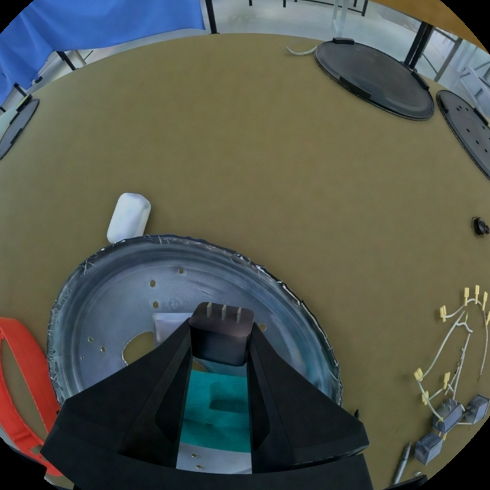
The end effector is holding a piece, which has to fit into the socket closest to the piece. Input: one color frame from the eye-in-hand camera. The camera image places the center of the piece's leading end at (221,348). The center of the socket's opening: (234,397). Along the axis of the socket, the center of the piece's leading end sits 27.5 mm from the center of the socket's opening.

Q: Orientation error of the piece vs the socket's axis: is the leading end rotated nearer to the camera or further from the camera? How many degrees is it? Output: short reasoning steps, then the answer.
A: If it were straight, the piece would be seen about 56° from end-on
It's seen about 43° from end-on
Its tail end leans 56 - 43 = 13° nearer to the camera, so its leading end points further from the camera
Final answer: Further, 13 degrees

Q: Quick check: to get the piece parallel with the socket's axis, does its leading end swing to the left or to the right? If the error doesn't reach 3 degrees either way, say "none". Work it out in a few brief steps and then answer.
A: Leading end at (221,348)
20 mm back along its center line: (222,319)
If it were straight, that would be at (222,314)
The difference has a component of 0.5 px to the right
At about 2.11 px/mm, that's 0.5 / 2.11 = 0.2 mm
Its tail end leans asin(0.2 / 20) = 1° that way, so its leading end points to the left
Final answer: none

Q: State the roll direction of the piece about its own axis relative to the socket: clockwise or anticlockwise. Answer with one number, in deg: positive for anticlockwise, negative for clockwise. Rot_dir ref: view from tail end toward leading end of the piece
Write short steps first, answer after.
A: Across its leading end, its midline runs from (195,342) to (248,353)
Matched to the socket, that would run from (195,343) to (248,351)
So it's rolled about 4° clockwise
Final answer: -4

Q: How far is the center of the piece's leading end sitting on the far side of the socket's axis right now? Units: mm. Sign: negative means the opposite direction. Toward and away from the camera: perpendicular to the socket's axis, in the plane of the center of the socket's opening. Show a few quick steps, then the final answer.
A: Leading end at (221,348), socket at (234,397)
Gap along the axis ≈ 27.5 mm
Pushed straight in, it lands at (220,384)
Its miss has a component of 11.7 px further from the camera
Scale that way ≈ 1.18 px/mm
Offset = 11.7 / 1.18 = 9.9 mm
Final answer: 9.9

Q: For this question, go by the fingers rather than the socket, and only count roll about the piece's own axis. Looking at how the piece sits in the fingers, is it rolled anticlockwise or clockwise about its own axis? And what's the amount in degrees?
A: Clockwise, 11 degrees
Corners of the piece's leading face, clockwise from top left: (202,330), (251,339), (245,368), (188,355)
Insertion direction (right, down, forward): [-0.05, 1.00, 0.07]
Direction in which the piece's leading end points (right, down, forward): [-0.06, 0.95, 0.29]
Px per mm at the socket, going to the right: 1.9
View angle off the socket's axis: 43 degrees
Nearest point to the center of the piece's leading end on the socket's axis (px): (237,360)
